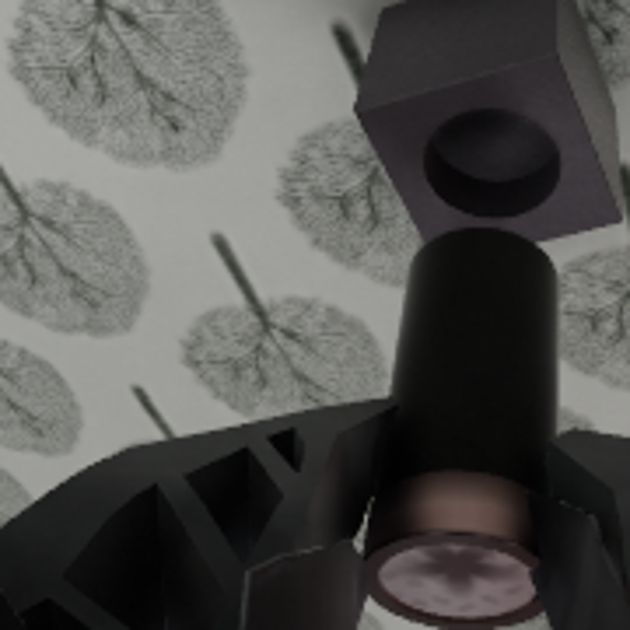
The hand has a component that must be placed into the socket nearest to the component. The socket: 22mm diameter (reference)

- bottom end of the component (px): (482, 283)
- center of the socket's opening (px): (492, 165)
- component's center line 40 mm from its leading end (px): (462, 539)
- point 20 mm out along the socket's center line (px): (484, 250)
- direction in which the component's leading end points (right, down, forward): [0.06, -0.63, 0.78]
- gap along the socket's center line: 31.7 mm
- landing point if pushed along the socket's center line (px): (495, 142)

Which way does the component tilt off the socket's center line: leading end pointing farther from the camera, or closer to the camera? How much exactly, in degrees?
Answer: 0 degrees

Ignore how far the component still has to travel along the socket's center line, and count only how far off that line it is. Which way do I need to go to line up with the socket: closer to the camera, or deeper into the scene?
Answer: Deeper into the scene.

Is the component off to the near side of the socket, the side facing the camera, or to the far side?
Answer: near

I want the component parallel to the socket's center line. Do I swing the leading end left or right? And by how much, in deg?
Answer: right, 1 degree
